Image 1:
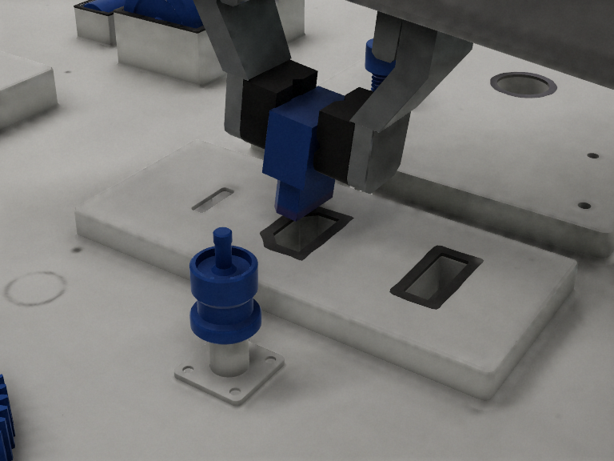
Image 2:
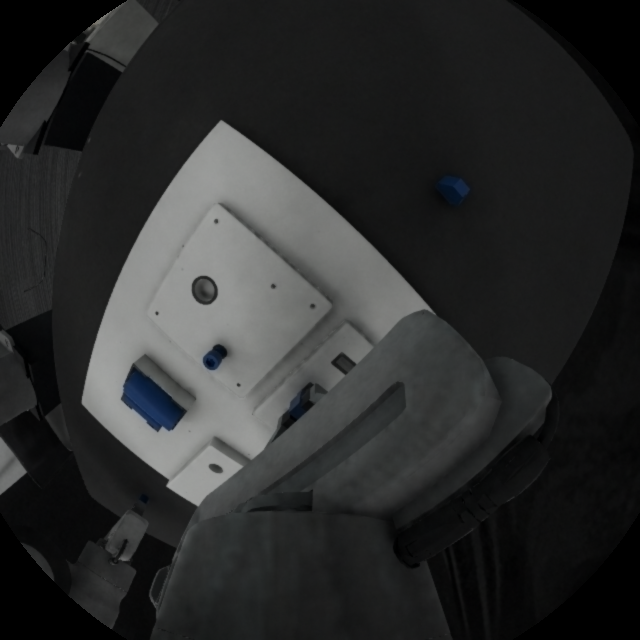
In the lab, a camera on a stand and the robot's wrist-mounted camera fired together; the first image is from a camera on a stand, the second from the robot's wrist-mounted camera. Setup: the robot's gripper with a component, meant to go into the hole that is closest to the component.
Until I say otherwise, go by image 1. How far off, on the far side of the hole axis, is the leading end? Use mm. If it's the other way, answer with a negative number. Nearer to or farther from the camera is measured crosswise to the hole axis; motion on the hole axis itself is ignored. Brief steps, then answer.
Image 1: leading end at (301, 203), hole at (302, 229)
Image 2: leading end at (307, 398), hole at (315, 396)
Let g be the gap along the axis, d the offset away from image 1's camera, and s the offset to the right in image 1
s ≈ -0.3 mm
In image 1 it looks 6.5 mm out along the axis: 0.85 g + 0.52 d = 6.5
In image 2 it looks -6.2 mm across the axis (right is positive): -1.0 d + 0.1 s = -6.2
Solving: g = 3.9 mm, d = 6.2 mm
=> +6.2
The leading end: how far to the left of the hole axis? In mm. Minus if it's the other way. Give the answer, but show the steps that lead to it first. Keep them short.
Leading end at (301, 203), hole at (302, 229)
Gap along the axis ≈ 3.8 mm
Pushed straight in, it lands at (301, 216)
Its miss has a component of 1.4 px left
Scale that way ≈ 4.0 px/mm
Offset = 1.4 / 4.0 = 0.4 mm
=> +0.4
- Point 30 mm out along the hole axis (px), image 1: (303, 118)
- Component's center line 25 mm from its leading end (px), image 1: (314, 112)
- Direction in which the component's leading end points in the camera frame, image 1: [-0.12, 0.85, 0.52]
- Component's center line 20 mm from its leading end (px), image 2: (305, 411)
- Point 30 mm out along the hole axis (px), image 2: (313, 420)
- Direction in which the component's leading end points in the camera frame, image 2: [0.00, -0.21, 0.98]
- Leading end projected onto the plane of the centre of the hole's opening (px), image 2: (307, 395)
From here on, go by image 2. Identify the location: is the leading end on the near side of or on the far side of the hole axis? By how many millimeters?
Near side, 0.1 mm
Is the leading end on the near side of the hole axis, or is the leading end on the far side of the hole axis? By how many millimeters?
Near side, 0.1 mm
